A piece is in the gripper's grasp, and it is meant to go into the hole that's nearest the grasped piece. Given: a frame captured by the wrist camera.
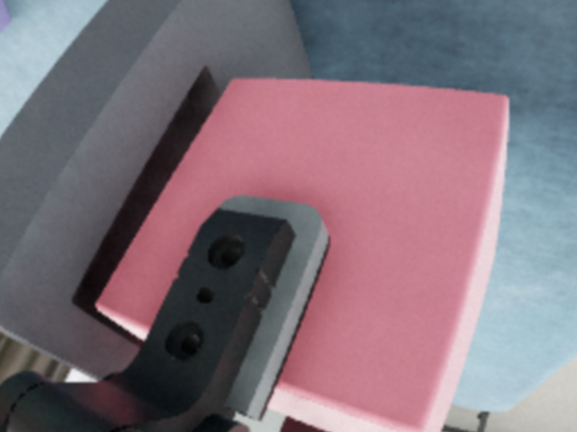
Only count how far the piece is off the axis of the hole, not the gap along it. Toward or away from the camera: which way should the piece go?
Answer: Toward the camera
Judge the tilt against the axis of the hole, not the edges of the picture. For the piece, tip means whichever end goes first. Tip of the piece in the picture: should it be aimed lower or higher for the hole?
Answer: lower
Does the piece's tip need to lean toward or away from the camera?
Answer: It needs to lean toward the camera.
